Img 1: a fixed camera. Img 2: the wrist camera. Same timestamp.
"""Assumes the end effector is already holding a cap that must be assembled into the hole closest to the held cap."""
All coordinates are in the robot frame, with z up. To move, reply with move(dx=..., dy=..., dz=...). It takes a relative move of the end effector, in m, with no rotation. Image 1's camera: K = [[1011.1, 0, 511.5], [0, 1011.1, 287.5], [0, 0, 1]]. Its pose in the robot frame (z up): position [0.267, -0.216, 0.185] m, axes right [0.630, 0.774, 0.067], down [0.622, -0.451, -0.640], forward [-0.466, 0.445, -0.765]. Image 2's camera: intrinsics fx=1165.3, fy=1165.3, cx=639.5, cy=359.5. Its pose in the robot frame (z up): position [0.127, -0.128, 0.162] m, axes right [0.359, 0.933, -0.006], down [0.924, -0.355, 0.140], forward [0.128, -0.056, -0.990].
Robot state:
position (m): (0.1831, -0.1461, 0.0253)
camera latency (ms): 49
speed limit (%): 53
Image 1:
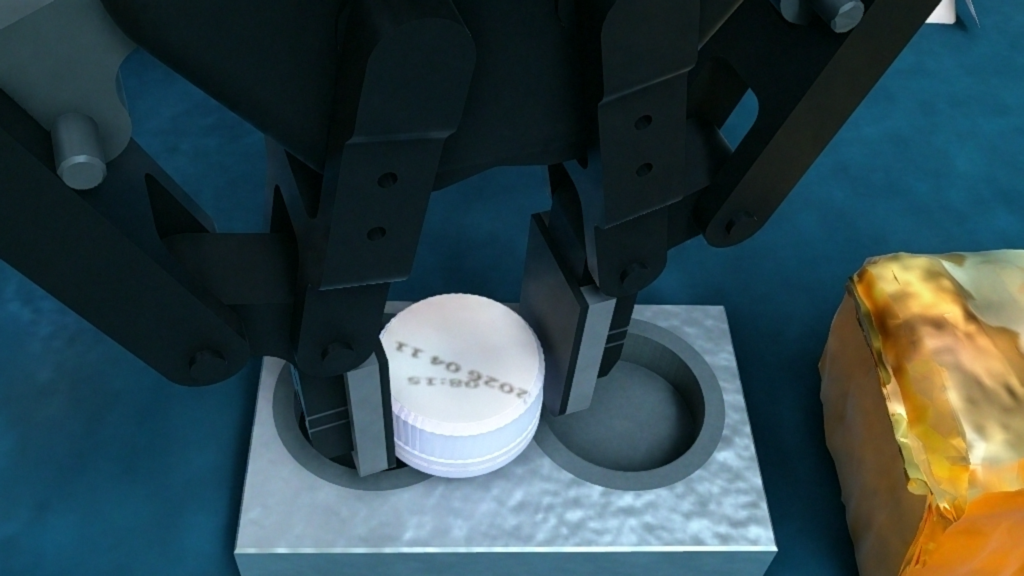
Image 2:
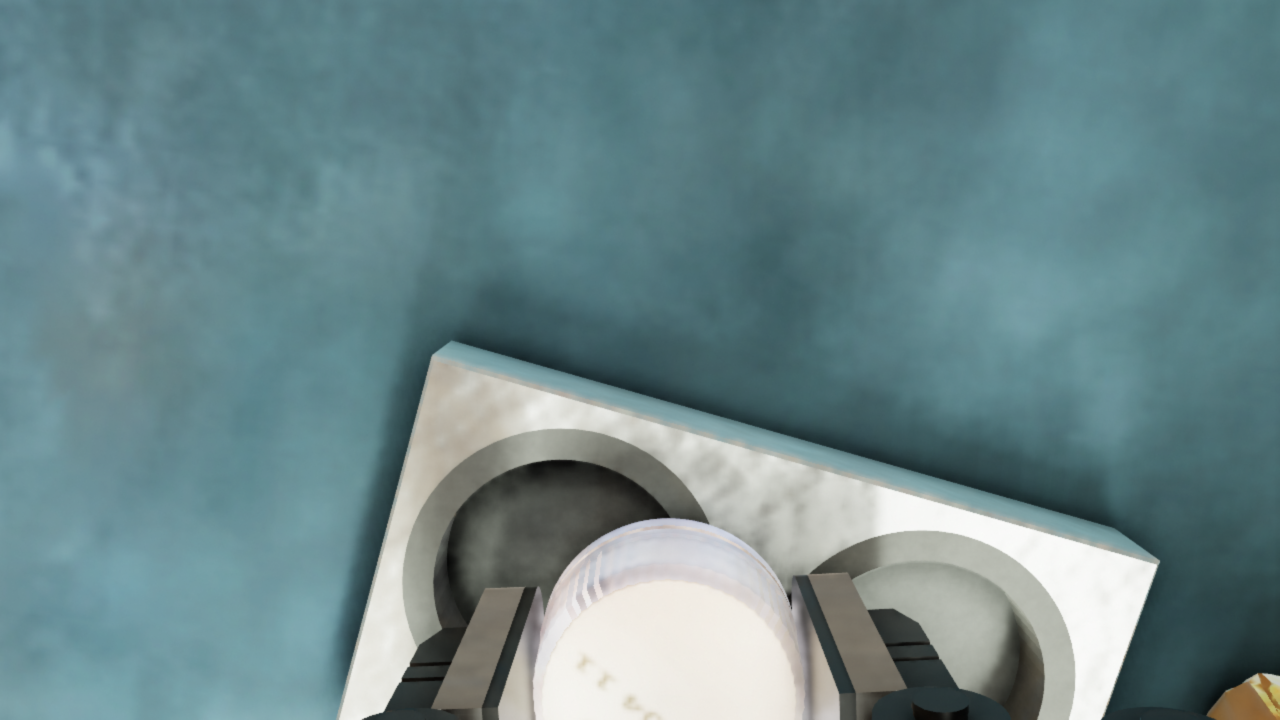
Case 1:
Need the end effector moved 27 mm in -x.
move(dx=-0.0270, dy=0.0000, dz=0.0000)

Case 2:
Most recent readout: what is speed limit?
53%
